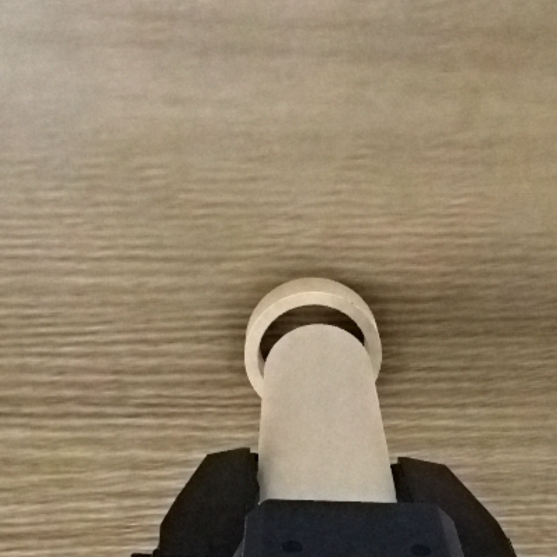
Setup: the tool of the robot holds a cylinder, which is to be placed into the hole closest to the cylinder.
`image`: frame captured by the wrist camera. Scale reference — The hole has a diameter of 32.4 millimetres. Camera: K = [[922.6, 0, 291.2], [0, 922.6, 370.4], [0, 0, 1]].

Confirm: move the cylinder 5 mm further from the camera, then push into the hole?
Yes. It's already straight, so go ahead.
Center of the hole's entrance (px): [313, 357]
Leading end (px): [318, 374]
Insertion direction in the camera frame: [-0.01, -0.39, 0.92]
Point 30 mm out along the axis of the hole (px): [316, 399]
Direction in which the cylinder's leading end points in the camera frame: [0.00, -0.40, 0.92]
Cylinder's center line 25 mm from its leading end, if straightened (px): [321, 414]
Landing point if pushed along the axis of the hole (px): [315, 340]
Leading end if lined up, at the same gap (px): [315, 392]
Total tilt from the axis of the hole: 1°
